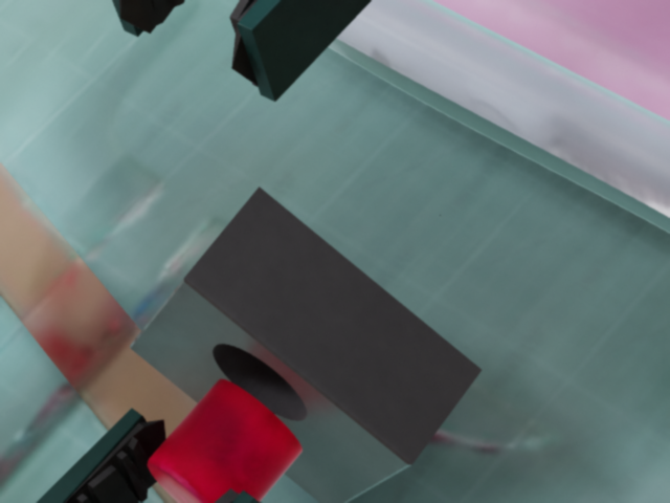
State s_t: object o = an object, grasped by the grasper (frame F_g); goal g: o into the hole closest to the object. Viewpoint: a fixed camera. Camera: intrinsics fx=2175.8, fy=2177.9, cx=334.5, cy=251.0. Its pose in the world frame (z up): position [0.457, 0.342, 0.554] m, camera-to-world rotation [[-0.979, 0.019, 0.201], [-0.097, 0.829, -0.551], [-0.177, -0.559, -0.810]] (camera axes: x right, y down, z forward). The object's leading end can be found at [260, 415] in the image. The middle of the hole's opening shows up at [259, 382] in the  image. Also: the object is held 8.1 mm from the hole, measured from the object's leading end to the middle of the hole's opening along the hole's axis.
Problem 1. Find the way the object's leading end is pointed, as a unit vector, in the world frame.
[-0.59, -0.81, 0.07]

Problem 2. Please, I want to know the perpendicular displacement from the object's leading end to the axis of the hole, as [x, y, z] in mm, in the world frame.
[5.7, -3.3, -0.8]

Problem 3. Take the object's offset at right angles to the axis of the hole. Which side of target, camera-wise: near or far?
Near.

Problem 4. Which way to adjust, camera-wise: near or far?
Far.

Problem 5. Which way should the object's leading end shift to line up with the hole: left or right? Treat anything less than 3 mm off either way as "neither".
left

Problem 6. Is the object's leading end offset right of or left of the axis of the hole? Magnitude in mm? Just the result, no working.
5 mm right

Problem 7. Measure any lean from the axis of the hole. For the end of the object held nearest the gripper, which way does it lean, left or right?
left

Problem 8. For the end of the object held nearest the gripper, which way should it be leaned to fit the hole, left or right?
right

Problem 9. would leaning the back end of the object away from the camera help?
no

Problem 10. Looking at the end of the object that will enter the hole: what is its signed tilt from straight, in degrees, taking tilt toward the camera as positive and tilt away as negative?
6.3°

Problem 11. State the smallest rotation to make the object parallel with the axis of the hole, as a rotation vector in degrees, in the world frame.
[3, -2, 6]

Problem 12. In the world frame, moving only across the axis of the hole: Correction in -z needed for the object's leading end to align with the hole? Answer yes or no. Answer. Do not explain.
yes

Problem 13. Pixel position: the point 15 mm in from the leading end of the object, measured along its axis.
[222, 459]

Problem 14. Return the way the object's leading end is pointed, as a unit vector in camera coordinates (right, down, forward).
[0.64, -0.72, 0.27]

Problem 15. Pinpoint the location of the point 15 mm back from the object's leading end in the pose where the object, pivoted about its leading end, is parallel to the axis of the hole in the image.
[225, 460]

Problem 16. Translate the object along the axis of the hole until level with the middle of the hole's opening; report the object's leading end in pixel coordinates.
[278, 392]
